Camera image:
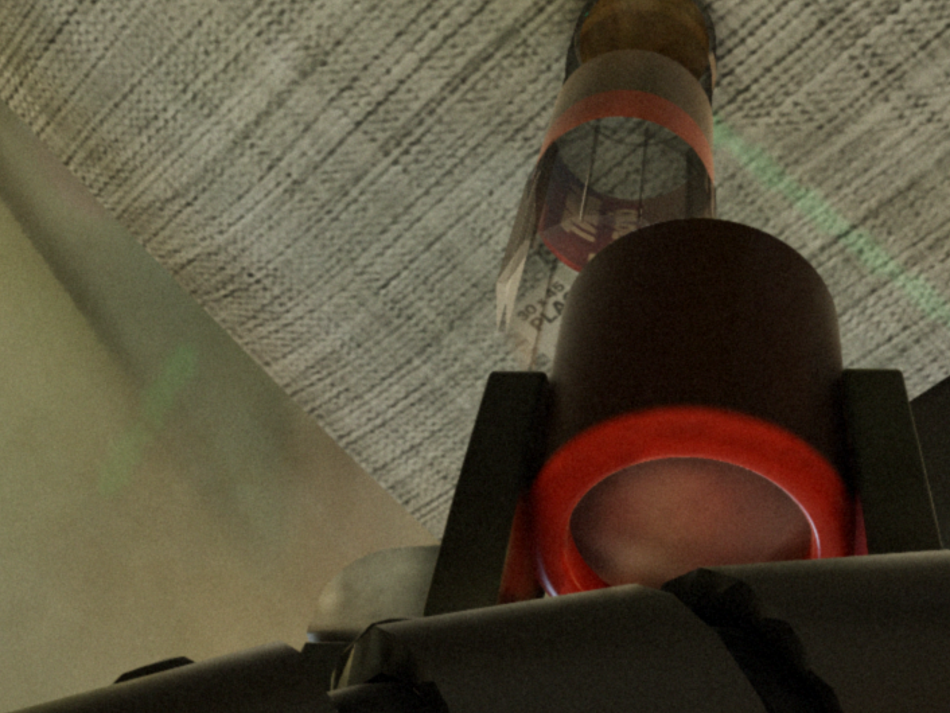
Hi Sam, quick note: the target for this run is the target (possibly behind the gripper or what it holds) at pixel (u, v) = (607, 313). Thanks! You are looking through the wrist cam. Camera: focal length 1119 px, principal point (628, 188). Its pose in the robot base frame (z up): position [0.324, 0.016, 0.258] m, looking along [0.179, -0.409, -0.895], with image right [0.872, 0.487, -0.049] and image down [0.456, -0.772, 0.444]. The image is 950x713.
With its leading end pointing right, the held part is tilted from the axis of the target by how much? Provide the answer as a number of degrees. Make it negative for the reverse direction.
1
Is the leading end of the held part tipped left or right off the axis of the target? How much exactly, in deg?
Right, 1 deg
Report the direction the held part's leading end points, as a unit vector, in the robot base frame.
[-0.02, 0.06, -1.00]
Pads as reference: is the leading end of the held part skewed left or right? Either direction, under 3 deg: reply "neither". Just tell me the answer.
neither
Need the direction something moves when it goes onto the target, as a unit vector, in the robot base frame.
[0.00, 0.00, -1.00]
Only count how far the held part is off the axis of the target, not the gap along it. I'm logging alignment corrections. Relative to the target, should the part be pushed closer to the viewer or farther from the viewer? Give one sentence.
It should be pushed farther from the viewer.
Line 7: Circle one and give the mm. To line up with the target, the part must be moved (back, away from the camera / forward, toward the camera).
Back, away from the camera, 1.4 mm
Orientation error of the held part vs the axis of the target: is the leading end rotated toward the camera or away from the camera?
Toward
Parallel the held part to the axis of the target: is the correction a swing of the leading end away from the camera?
Yes
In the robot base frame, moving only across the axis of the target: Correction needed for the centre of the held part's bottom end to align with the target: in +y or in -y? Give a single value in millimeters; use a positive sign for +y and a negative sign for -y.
-7.2
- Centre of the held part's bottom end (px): (698, 336)
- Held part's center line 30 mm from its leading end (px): (696, 494)
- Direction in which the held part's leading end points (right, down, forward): [0.06, -0.50, 0.87]
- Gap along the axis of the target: 6.5 mm
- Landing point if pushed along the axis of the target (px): (698, 310)
